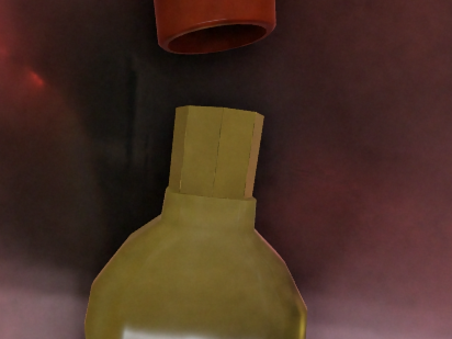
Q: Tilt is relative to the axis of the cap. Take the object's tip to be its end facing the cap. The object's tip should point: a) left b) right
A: a

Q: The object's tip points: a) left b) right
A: b

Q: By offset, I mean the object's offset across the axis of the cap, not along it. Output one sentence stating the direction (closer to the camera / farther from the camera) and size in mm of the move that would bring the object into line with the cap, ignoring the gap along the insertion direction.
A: Move it 1.5 mm farther from the camera.

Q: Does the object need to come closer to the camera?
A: No.

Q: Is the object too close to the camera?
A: Yes.
